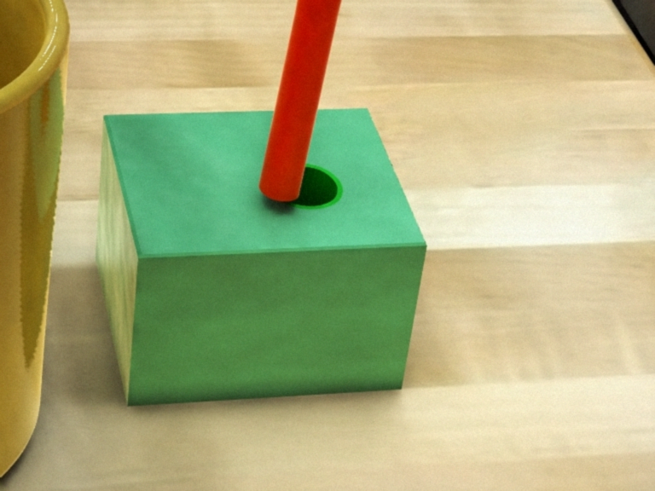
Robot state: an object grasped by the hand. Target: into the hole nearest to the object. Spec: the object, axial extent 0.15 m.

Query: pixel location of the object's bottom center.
(278, 189)

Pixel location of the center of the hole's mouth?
(304, 185)

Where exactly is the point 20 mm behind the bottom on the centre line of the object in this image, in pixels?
(295, 111)

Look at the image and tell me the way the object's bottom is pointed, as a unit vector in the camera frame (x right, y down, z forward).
[-0.19, 0.83, 0.52]

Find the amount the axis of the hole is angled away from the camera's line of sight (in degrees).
56

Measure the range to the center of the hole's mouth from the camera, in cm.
45.0 cm

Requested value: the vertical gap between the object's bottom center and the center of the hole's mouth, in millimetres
3.4

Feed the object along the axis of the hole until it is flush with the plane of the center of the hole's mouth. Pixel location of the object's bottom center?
(277, 202)

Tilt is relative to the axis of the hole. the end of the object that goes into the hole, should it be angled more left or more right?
right

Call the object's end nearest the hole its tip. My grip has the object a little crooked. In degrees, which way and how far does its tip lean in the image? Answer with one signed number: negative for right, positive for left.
4°

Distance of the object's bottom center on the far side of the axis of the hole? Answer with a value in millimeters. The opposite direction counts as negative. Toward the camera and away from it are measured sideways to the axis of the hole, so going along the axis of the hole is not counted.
-7.7

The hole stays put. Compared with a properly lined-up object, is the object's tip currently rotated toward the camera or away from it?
The tip is rotated 4° toward the camera.

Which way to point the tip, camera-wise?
Away from the camera.
